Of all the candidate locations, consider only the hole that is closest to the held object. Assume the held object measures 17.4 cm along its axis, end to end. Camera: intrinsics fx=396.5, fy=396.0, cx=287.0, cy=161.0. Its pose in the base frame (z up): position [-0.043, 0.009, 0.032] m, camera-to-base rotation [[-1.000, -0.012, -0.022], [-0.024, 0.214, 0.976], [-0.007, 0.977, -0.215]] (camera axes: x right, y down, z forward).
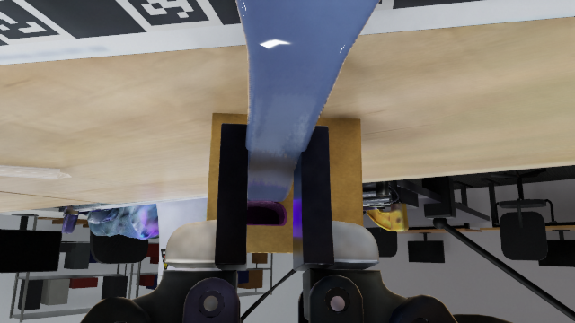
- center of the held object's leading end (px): (264, 198)
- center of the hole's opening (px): (256, 211)
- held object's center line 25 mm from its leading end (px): (266, 183)
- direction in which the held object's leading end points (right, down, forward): [-0.10, 0.31, 0.95]

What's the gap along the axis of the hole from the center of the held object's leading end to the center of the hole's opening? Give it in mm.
Hard to tell when looking along the axis: roughly 0 to 16 mm. A look from the side would help.
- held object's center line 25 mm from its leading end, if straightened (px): (265, 189)
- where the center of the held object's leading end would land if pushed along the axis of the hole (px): (263, 198)

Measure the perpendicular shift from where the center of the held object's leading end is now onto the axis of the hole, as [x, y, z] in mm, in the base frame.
[3.0, -0.2, 5.7]

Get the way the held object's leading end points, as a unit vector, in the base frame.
[0.07, 0.99, 0.10]

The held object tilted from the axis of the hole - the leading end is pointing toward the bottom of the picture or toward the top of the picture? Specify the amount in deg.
5 deg down

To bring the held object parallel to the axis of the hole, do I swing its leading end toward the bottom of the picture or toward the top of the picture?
up

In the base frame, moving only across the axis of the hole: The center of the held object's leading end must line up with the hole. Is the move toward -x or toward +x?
+x

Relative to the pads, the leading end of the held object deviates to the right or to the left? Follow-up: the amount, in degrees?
1 deg left

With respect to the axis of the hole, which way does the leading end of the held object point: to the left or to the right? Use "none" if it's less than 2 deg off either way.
none

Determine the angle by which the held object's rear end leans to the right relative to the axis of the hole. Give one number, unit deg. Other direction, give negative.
1

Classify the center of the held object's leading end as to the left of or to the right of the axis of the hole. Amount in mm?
3.0 mm right

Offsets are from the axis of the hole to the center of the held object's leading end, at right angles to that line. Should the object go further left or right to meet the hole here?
left

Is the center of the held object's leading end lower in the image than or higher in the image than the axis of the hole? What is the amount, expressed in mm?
5.7 mm higher

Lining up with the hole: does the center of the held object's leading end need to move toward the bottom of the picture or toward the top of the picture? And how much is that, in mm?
5.7 mm down
